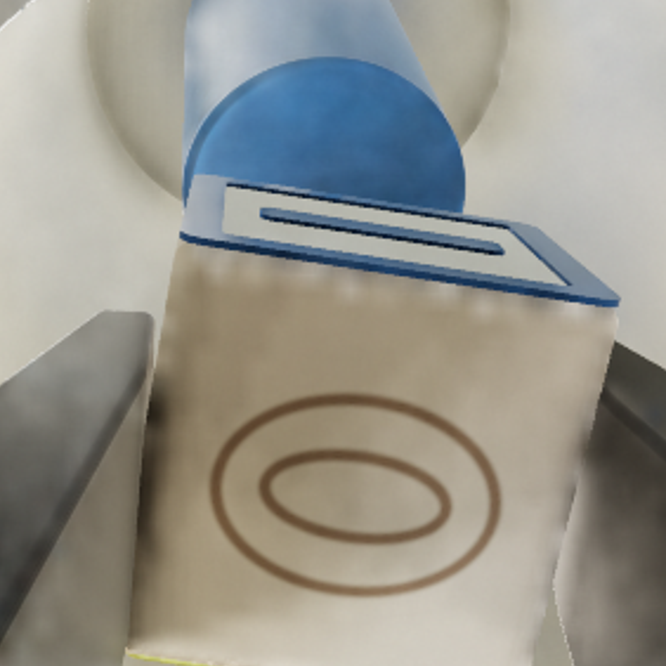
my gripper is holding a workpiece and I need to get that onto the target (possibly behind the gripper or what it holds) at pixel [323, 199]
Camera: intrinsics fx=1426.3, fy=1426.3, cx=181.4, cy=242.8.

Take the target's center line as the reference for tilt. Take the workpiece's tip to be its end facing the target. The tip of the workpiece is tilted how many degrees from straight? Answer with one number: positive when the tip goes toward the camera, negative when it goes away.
-10°
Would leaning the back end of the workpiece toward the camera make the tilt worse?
Yes
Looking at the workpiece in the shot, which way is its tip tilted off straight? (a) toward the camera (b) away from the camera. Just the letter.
b
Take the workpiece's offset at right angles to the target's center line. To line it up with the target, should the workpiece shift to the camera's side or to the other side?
the camera's side
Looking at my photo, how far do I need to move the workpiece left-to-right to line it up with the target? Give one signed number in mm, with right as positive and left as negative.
+2.6 mm
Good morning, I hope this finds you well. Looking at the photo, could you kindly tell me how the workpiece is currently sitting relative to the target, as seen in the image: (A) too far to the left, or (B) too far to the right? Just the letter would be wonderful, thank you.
A
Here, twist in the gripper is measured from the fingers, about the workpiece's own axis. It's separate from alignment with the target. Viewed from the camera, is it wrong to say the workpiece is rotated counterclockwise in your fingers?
Yes
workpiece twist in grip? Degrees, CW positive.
+7°
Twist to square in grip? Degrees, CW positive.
-7°
